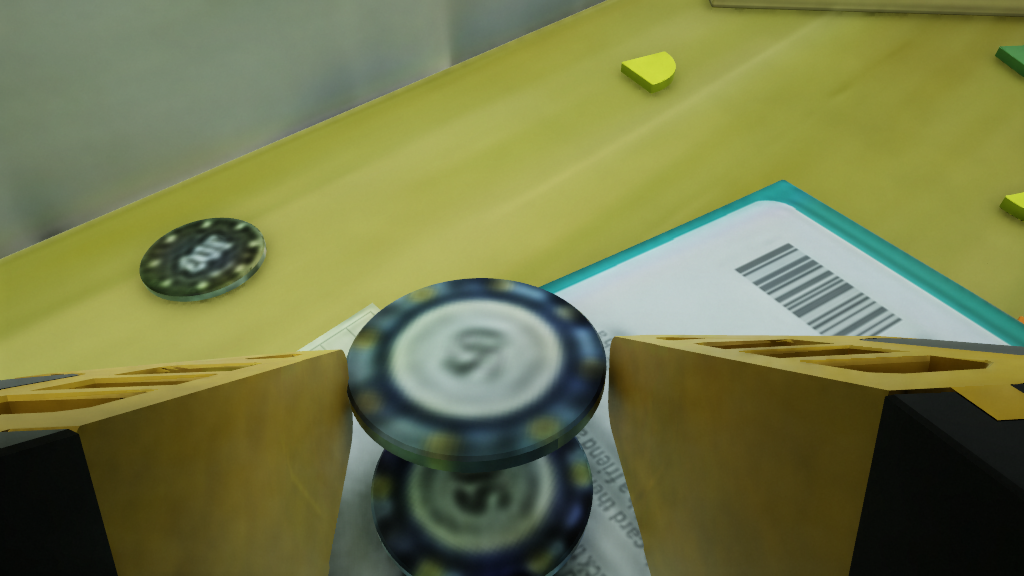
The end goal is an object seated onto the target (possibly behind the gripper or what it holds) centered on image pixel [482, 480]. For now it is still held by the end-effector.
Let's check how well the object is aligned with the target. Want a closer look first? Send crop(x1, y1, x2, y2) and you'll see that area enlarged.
crop(240, 106, 710, 576)
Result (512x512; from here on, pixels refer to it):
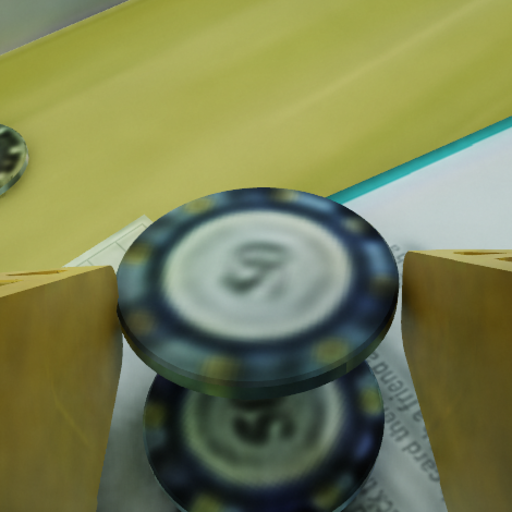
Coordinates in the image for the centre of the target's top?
[263, 407]
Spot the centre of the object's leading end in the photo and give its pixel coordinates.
[258, 286]
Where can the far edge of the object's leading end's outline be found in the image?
[251, 201]
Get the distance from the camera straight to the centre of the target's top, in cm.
12.4 cm
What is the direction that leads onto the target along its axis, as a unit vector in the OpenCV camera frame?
[0.01, 0.72, 0.70]
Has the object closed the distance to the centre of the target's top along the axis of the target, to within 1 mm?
No
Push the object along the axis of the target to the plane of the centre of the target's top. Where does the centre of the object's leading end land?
[265, 385]
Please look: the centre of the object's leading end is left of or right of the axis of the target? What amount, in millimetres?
0.6 mm right
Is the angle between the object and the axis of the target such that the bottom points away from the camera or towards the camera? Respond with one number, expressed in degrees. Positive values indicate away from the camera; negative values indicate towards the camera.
-7
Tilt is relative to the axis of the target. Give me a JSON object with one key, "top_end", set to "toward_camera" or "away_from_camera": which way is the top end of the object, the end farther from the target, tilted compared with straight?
{"top_end": "away_from_camera"}
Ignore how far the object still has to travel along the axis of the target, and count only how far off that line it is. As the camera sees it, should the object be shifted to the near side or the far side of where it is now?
the near side
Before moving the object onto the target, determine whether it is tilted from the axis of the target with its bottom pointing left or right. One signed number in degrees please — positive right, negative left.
-1
